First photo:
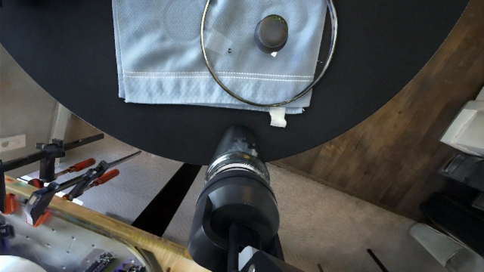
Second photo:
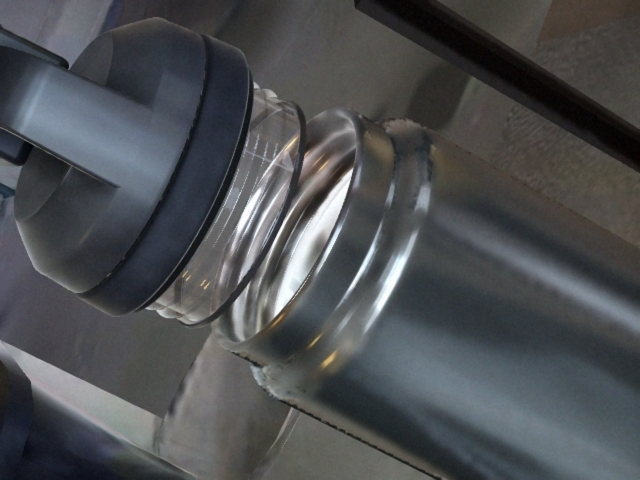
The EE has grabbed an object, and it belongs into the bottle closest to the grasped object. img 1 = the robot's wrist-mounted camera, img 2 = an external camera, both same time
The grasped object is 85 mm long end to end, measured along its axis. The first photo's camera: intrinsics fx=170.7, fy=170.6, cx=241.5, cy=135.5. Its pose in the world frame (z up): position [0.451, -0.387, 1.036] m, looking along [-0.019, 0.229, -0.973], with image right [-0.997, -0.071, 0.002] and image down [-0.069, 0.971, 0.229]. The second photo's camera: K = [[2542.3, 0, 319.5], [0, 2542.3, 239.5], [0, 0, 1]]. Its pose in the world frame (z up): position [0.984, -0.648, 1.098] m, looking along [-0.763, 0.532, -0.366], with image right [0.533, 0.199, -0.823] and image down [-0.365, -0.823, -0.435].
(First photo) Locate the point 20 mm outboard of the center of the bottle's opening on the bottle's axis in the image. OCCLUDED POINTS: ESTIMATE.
[236, 201]
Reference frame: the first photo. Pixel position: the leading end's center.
[236, 194]
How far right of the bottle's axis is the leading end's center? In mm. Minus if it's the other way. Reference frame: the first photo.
0
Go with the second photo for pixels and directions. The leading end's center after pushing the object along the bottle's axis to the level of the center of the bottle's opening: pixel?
[281, 236]
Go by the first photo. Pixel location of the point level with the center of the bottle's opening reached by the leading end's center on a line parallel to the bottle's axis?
[236, 188]
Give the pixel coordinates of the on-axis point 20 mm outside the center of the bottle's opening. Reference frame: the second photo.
[222, 194]
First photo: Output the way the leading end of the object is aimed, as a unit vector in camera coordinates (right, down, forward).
[-0.04, -0.23, 0.97]
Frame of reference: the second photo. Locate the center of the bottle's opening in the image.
[283, 226]
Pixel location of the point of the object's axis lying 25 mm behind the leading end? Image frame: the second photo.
[163, 176]
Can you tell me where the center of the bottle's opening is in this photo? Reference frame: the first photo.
[236, 190]
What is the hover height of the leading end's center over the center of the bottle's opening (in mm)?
13 mm
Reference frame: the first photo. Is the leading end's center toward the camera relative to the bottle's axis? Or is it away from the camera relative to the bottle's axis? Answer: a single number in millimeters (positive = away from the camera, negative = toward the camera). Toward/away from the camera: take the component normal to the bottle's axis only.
-3
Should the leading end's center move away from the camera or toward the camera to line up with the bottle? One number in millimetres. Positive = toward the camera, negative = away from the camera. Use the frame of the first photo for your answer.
-3
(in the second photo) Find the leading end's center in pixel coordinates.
[243, 216]
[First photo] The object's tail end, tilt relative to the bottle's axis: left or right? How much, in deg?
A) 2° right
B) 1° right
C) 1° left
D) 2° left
A
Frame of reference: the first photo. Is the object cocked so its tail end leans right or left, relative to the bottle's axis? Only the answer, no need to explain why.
right
